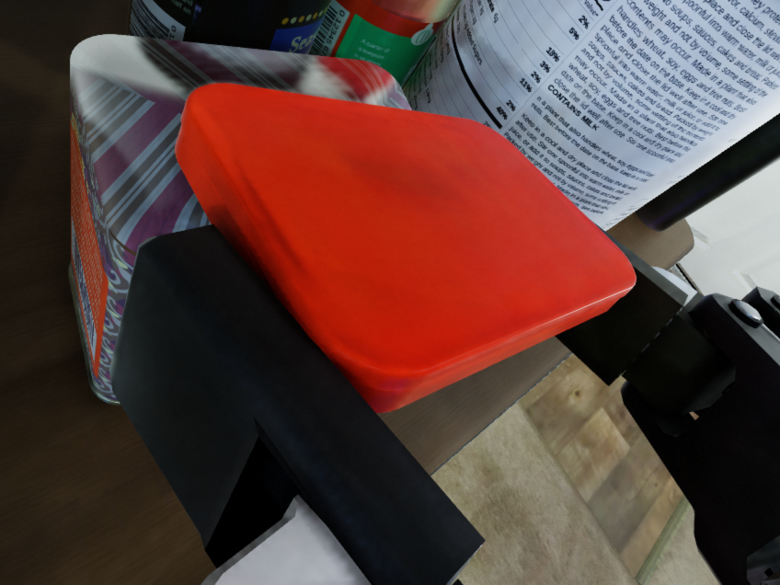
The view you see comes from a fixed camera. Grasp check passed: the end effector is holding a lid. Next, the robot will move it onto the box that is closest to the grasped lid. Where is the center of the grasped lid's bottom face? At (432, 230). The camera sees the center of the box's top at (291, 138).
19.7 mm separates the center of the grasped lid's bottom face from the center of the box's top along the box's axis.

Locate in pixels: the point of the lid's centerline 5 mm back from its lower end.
(449, 205)

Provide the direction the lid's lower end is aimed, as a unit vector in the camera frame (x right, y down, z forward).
[-0.50, 0.72, 0.49]

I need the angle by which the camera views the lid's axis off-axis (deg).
60

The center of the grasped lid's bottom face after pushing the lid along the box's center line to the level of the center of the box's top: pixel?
(377, 286)

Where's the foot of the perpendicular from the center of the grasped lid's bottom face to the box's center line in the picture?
(328, 62)

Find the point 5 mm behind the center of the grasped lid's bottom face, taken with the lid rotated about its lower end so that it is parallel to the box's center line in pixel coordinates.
(450, 212)

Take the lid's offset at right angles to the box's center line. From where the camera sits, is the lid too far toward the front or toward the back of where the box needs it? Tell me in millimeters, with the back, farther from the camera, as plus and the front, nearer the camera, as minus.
-17.7 mm

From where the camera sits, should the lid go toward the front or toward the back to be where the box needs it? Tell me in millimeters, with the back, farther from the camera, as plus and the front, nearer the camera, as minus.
+17.7 mm

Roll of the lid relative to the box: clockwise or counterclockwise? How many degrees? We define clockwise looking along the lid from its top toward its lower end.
2° counterclockwise

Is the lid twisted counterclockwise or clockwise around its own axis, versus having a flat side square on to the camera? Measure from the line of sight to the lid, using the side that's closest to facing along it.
clockwise

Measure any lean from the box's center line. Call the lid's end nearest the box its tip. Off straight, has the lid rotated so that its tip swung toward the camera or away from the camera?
Toward the camera

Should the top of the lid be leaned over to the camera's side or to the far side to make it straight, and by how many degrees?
To the camera's side, 17 degrees.

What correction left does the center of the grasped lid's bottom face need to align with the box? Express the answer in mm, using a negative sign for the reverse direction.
+27.1

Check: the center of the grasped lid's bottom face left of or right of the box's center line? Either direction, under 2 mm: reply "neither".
right
